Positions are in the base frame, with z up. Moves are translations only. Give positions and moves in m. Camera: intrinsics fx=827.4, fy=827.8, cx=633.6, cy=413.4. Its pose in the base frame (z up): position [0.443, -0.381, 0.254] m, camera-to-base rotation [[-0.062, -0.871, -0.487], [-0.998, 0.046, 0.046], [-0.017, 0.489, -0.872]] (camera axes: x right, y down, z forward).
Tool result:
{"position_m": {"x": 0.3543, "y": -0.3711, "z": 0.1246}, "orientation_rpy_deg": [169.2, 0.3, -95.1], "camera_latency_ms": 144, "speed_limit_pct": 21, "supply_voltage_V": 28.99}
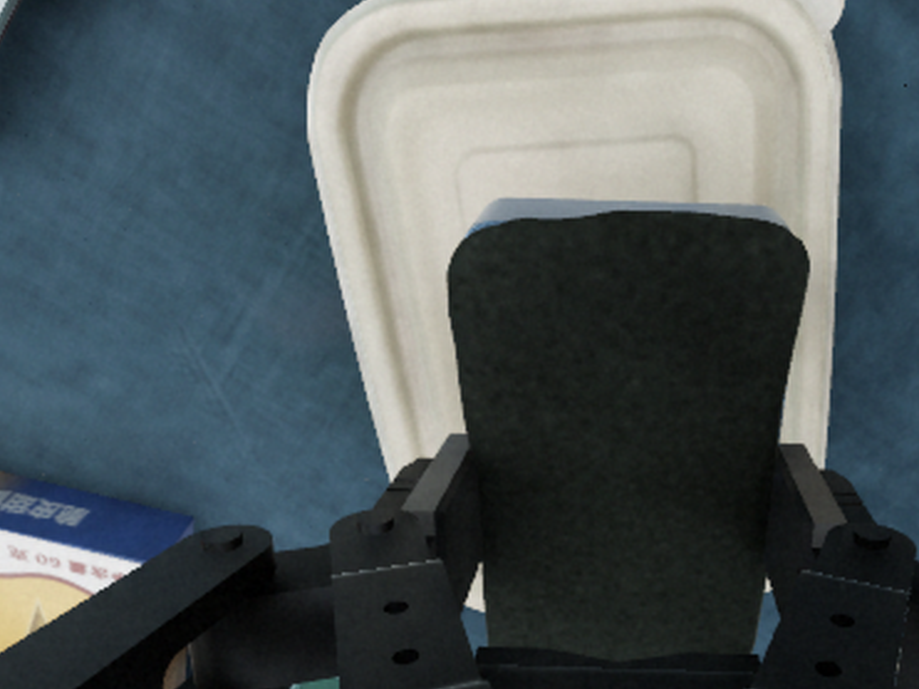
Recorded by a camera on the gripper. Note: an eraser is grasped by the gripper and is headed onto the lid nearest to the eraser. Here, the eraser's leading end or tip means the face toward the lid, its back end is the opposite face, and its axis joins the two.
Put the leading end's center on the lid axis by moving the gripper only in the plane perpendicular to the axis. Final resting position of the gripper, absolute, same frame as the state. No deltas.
{"x": 0.3494, "y": -0.3604, "z": 0.1246}
